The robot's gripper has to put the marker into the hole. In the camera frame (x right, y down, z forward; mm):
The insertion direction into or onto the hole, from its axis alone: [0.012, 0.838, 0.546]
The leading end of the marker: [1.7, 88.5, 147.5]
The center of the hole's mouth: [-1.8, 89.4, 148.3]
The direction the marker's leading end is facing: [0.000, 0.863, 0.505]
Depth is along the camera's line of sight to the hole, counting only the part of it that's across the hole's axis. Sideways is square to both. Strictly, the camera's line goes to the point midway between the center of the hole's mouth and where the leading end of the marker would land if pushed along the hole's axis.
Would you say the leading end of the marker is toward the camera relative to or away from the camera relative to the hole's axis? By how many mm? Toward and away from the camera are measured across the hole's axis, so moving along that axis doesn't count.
0.3 mm toward
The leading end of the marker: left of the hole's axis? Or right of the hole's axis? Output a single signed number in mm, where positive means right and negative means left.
3.5
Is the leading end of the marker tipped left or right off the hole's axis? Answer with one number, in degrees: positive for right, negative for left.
-1
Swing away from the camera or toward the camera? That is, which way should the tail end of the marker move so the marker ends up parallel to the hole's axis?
toward
